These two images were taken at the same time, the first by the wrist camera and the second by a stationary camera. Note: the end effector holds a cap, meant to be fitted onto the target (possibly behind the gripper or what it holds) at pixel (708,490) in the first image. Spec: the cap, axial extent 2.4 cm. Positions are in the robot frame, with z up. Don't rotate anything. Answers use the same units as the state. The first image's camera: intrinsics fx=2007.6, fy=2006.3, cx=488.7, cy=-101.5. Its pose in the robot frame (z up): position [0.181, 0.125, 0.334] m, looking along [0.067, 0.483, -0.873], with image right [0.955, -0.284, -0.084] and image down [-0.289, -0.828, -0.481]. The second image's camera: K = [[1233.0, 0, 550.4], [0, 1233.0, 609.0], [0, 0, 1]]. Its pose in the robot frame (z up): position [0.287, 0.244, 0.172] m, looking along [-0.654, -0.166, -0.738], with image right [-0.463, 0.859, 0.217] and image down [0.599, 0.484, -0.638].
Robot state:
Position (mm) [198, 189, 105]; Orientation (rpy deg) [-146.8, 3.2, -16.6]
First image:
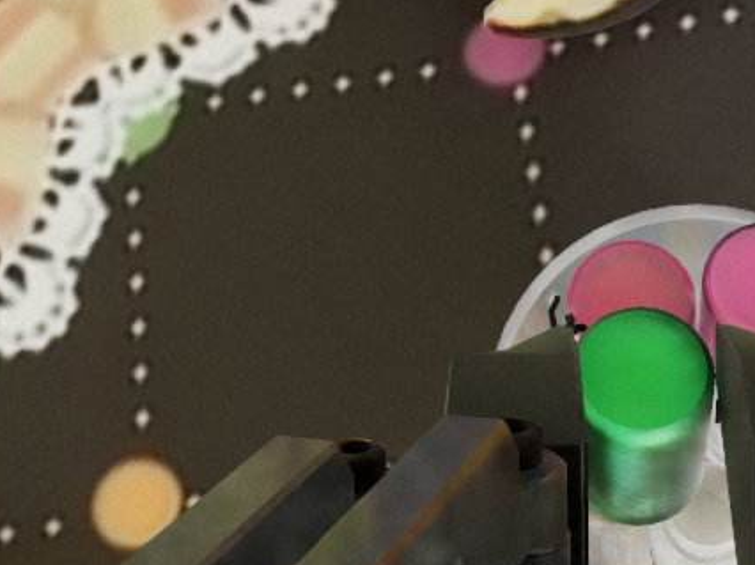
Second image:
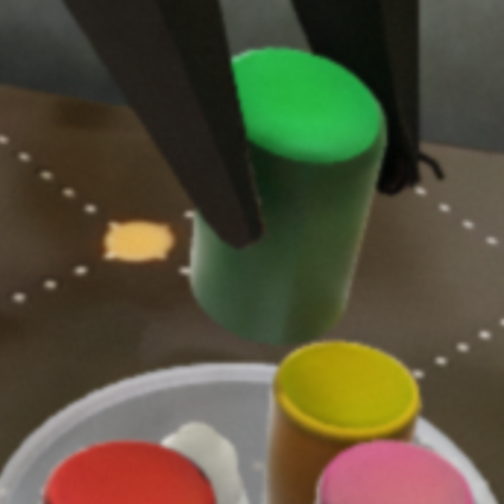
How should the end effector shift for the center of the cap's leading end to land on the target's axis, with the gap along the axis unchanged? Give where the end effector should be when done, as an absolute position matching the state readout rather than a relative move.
[206, 186, 105]
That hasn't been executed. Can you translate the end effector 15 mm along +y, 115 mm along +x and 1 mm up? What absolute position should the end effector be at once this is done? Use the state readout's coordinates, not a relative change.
[313, 204, 106]
